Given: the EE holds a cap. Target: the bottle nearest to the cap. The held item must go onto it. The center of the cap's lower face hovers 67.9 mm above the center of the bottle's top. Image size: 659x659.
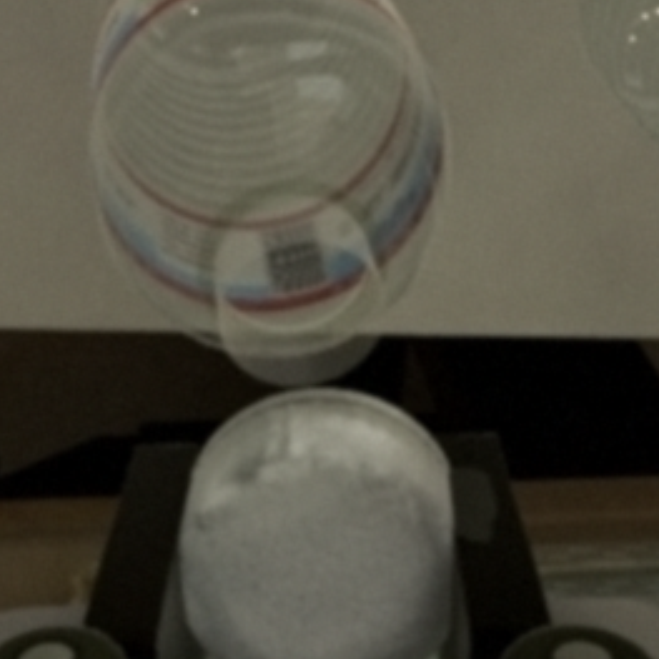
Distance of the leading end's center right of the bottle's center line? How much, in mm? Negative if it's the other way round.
-2.5

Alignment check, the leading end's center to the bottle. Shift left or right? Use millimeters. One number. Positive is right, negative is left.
2.5

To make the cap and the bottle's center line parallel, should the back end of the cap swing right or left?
right

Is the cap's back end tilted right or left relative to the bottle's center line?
left

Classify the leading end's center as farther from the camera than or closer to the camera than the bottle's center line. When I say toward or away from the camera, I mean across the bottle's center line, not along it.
closer

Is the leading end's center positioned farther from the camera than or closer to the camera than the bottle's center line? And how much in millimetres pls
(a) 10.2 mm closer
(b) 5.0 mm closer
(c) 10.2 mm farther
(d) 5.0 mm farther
a

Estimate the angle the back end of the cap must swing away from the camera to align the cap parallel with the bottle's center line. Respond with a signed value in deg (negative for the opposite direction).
14
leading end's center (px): (321, 513)
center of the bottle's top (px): (292, 271)
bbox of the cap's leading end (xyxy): [188, 389, 458, 625]
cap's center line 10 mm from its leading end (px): (319, 562)
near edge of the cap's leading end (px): (299, 389)
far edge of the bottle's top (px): (308, 350)
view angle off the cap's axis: 29°
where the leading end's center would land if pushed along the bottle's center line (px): (264, 216)
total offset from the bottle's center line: 10.5 mm
